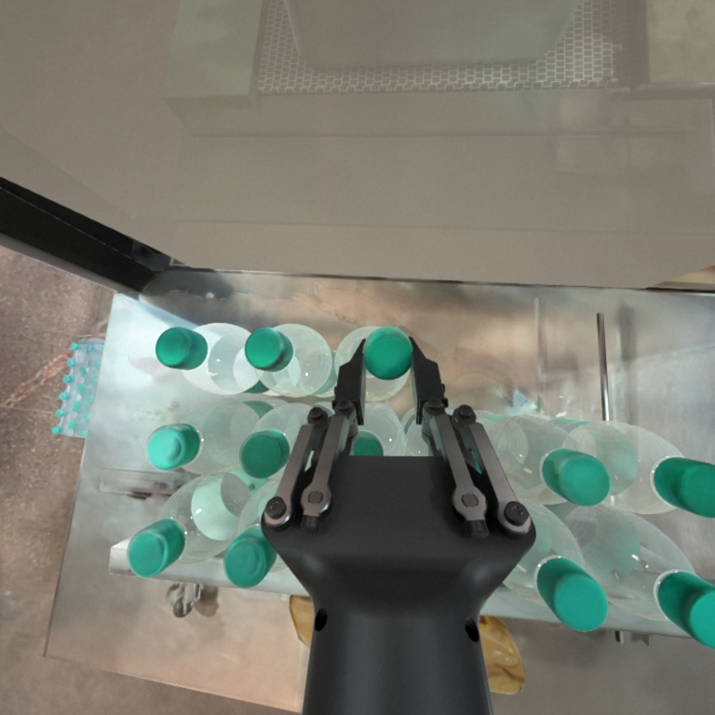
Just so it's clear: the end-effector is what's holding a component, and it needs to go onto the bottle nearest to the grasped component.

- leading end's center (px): [387, 350]
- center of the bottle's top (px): [367, 352]
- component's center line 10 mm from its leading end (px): [387, 353]
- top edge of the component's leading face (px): [387, 326]
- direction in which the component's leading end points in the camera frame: [0.10, -0.26, 0.96]
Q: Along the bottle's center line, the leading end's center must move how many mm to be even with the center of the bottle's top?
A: Unclear from nearly end-on: probably 0 to 21 mm. A look from the side would settle it.
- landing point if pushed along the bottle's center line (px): [387, 352]
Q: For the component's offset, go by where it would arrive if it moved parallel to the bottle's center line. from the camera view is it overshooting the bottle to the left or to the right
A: to the right
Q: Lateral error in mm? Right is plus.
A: 14 mm
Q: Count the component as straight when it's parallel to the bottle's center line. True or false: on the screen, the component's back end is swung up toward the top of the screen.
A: False
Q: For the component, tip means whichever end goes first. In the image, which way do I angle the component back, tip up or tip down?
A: Tip down
